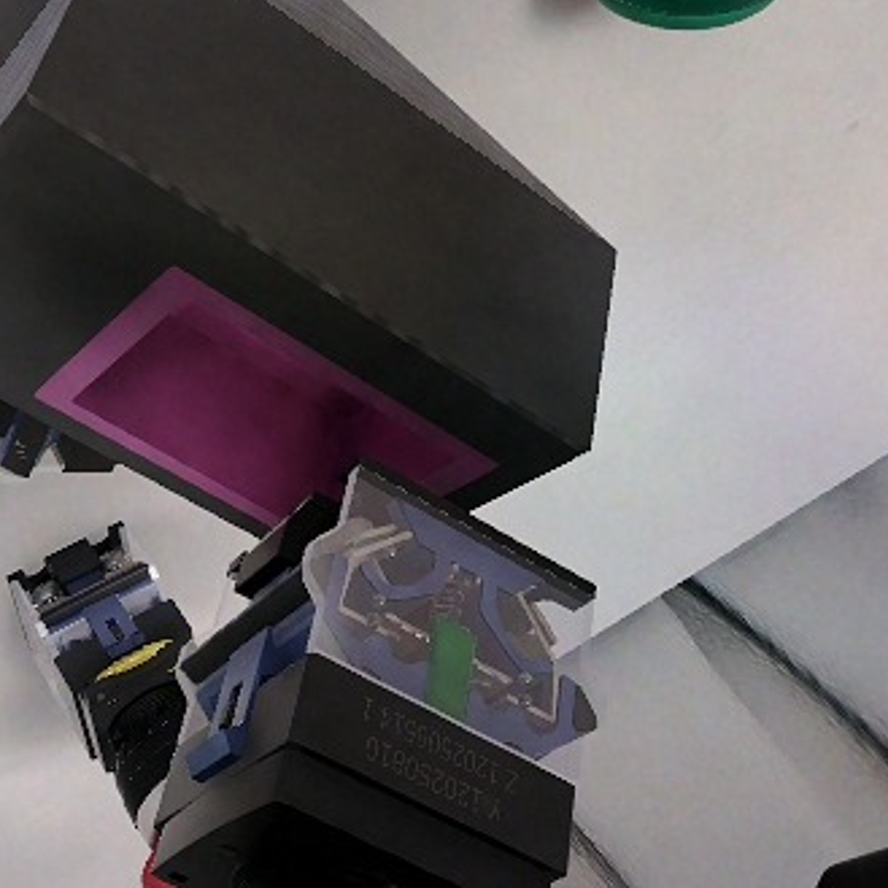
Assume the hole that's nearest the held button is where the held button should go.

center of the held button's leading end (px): (406, 574)
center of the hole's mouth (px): (259, 429)
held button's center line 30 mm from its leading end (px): (359, 813)
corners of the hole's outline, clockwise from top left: (69, 401), (189, 295), (459, 459), (317, 538)
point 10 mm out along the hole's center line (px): (239, 497)
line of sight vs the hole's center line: 57 deg
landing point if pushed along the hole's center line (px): (429, 467)

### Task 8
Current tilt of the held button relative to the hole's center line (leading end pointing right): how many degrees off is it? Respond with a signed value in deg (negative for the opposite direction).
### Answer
0

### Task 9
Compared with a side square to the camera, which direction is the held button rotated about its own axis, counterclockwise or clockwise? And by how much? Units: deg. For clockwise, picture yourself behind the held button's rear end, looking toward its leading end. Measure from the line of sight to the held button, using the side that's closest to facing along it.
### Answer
clockwise, 28 deg

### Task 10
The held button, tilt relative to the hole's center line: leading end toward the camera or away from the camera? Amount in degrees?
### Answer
away, 6 deg

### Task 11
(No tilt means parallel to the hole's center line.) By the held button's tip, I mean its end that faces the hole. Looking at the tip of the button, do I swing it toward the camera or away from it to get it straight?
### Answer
Toward

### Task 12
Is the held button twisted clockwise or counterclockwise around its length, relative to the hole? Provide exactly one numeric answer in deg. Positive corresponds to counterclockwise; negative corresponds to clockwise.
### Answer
+4

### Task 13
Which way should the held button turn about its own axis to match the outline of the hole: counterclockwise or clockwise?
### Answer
clockwise
